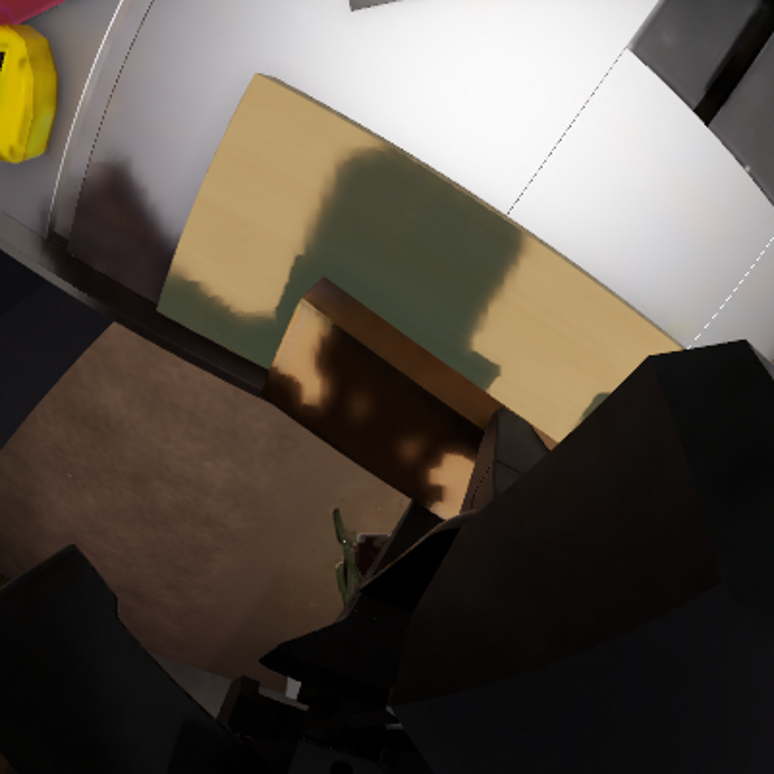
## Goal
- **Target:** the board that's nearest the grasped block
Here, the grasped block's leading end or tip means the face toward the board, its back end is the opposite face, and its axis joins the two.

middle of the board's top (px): [480, 354]
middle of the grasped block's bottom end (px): [416, 404]
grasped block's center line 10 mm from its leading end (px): [406, 422]
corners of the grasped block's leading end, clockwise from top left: [325, 274], [569, 440], [492, 506], [283, 366]
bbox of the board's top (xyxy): [154, 70, 726, 508]
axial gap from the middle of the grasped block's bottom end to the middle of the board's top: 33.7 mm
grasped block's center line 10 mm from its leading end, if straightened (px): [417, 424]
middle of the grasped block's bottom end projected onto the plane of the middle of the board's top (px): [413, 349]

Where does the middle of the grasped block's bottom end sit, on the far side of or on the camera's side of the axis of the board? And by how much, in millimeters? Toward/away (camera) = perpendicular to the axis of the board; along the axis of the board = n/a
7.9 mm to the camera's side

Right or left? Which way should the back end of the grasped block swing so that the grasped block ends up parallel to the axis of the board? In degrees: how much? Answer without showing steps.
20° right

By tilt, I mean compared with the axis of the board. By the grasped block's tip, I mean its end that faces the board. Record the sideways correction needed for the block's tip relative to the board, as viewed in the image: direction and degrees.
Left, 20°

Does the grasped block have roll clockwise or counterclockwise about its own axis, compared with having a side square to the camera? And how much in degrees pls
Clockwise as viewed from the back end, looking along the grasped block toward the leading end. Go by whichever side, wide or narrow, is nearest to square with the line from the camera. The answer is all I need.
7° clockwise

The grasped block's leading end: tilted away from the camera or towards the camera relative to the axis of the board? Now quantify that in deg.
6° away

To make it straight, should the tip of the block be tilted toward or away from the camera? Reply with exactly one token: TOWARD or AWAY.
TOWARD

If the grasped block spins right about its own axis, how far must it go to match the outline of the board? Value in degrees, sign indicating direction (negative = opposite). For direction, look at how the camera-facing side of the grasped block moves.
+2
